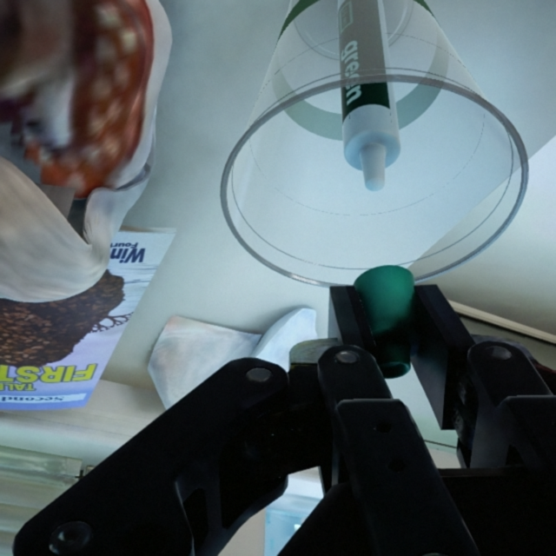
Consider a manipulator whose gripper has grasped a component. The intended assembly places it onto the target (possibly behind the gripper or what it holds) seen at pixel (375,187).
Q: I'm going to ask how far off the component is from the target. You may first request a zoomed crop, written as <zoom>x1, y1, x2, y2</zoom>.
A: <zoom>300, 110, 550, 360</zoom>
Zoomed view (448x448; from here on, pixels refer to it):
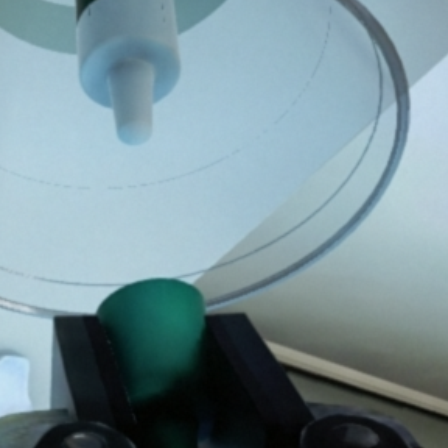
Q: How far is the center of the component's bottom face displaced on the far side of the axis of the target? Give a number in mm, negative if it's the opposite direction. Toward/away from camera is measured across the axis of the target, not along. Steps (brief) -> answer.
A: Leading end at [148, 308], target at [135, 139]
Gap along the axis ≈ 29.8 mm
Pushed straight on, it lands at [134, 168]
Its miss has a component of 28.8 px away from the camera
Scale that way ≈ 4.07 px/mm
Offset = 28.8 / 4.07 = 7.1 mm
Answer: 7.1
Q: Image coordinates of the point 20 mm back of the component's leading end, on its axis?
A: [159, 421]
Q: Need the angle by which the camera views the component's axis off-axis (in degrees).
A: 55 degrees
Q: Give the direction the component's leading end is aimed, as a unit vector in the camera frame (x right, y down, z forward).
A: [0.02, -0.81, 0.58]
